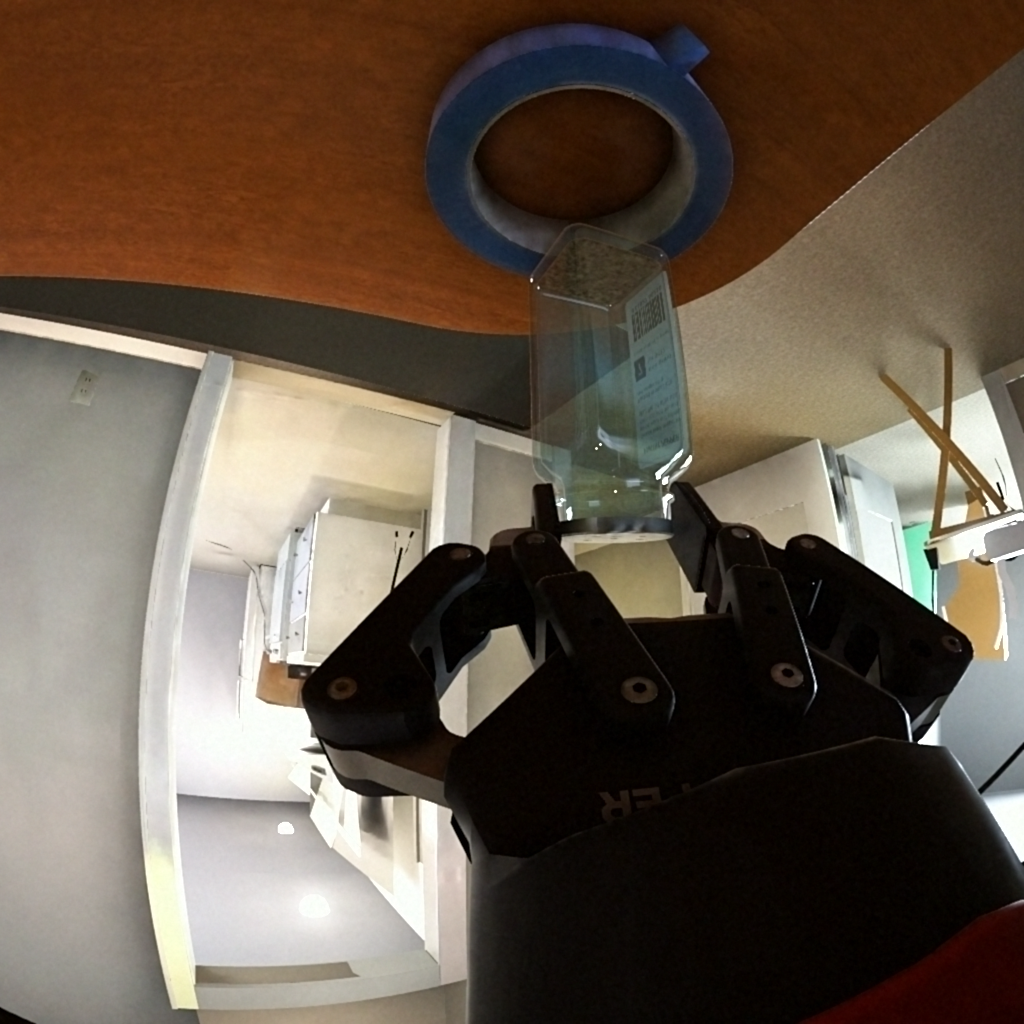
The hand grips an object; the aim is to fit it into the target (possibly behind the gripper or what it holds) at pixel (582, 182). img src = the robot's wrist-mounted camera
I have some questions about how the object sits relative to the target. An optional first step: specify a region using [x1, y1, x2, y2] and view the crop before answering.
[350, 50, 980, 680]
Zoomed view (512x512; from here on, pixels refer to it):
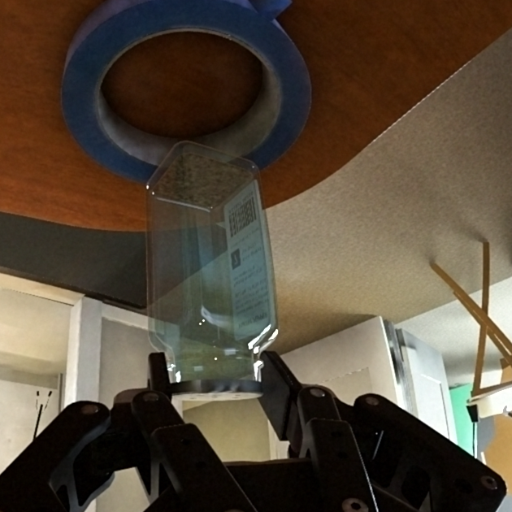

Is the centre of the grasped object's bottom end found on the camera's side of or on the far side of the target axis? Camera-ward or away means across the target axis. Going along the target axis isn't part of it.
far side

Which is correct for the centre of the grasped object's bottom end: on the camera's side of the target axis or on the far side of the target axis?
far side

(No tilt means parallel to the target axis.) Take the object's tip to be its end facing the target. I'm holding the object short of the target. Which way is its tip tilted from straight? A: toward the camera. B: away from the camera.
A

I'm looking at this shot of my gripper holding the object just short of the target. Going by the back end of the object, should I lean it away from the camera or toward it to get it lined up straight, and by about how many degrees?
Toward the camera, 10.8°

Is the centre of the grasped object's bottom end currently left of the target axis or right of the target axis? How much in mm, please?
0 mm

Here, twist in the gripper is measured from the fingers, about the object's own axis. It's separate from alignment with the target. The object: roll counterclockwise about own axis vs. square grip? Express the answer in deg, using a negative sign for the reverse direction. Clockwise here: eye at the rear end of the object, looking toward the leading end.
-20.9

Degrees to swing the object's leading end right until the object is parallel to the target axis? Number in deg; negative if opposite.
-2.4

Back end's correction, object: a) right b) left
a

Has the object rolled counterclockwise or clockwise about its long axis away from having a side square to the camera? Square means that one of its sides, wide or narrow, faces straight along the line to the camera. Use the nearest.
clockwise
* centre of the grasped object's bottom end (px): (199, 173)
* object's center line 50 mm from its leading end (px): (207, 267)
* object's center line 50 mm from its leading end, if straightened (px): (210, 256)
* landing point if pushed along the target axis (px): (198, 161)
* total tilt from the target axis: 11.0 degrees
